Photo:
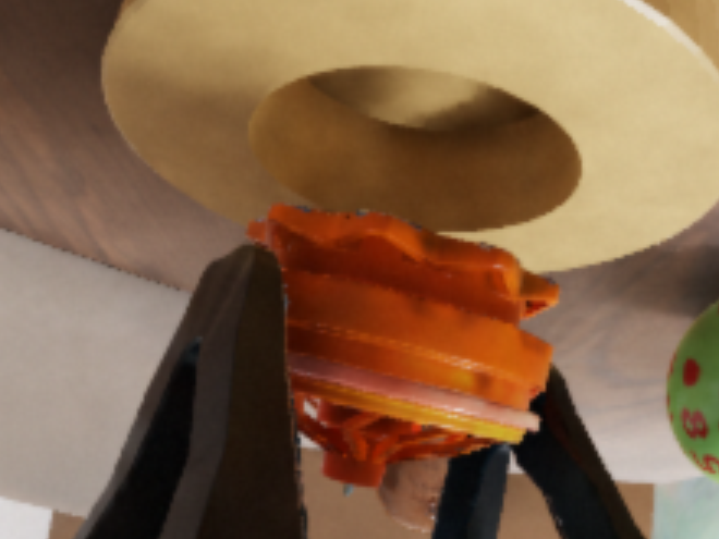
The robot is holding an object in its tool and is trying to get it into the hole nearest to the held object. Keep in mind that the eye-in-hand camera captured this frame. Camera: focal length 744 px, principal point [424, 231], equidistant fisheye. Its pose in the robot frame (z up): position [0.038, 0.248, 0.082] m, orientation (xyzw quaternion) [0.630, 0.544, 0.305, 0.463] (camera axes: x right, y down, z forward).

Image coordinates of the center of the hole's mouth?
[413, 164]
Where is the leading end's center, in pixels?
[403, 258]
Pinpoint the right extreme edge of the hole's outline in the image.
[576, 188]
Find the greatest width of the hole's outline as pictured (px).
336 px
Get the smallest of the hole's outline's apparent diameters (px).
160 px
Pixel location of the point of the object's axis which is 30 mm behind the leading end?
[358, 445]
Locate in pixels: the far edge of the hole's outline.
[404, 228]
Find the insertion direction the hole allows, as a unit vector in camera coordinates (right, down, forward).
[0.12, -0.92, 0.39]
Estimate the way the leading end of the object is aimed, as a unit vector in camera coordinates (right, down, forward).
[0.22, -0.94, 0.25]
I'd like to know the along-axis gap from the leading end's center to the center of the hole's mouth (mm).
15 mm
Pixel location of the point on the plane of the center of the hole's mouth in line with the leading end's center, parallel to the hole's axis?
[414, 175]
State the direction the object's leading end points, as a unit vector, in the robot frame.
[-0.11, 0.14, -0.98]
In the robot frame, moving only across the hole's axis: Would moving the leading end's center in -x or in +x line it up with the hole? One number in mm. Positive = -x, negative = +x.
4
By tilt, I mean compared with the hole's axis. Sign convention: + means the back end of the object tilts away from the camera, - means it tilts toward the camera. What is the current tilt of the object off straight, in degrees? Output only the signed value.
+8
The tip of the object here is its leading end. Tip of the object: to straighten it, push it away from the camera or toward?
Away
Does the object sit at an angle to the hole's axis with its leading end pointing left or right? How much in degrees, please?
right, 6 degrees
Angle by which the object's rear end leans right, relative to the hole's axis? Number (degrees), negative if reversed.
-6
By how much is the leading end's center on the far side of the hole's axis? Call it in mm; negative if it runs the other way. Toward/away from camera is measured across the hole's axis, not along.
4
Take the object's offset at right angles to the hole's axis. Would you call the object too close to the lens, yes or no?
No
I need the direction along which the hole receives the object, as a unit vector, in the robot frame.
[0.00, 0.00, -1.00]
